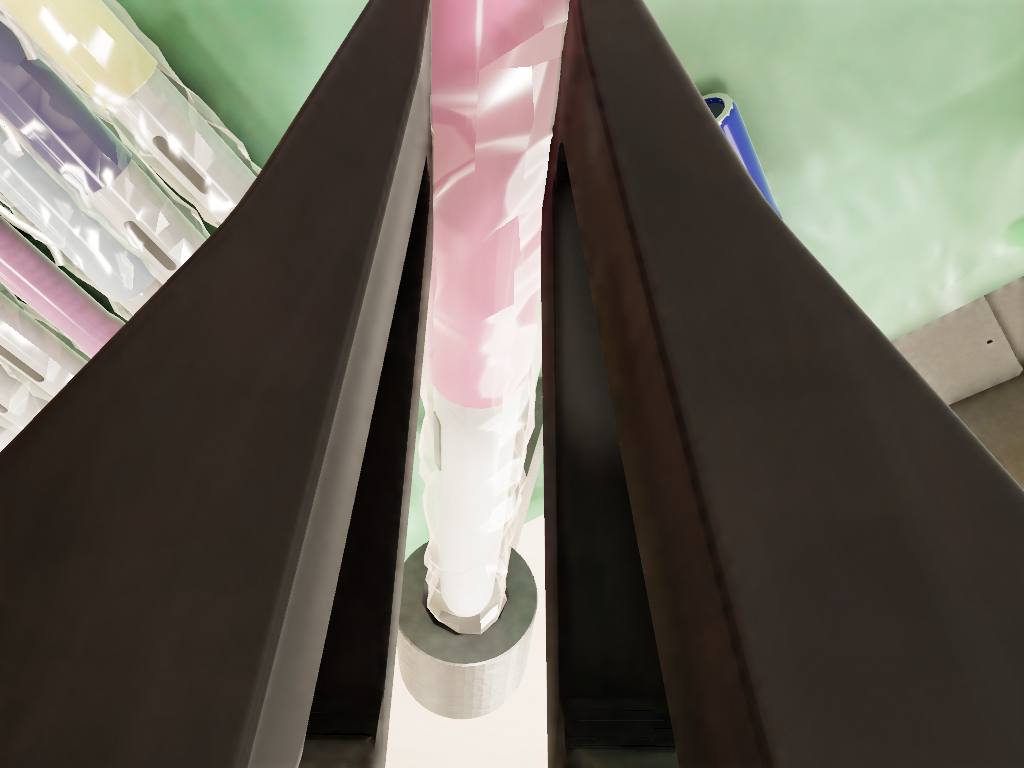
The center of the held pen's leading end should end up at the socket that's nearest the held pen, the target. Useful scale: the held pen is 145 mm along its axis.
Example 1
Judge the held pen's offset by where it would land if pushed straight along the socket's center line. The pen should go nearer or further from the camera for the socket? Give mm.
Further, 2.8 mm.
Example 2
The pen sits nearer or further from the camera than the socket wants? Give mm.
Nearer, 2.8 mm.
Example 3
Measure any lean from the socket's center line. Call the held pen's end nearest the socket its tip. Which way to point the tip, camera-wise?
Toward the camera.
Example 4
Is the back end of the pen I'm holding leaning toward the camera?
Yes.
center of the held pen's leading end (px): (466, 598)
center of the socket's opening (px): (465, 593)
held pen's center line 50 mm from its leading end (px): (473, 481)
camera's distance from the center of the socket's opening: 17.6 cm
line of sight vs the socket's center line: 27°
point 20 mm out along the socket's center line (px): (467, 546)
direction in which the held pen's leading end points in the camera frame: [-0.07, 0.59, 0.80]
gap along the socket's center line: 3.5 mm
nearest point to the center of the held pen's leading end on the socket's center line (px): (465, 585)
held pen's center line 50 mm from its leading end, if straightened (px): (472, 456)
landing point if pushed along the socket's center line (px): (466, 605)
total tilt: 5°
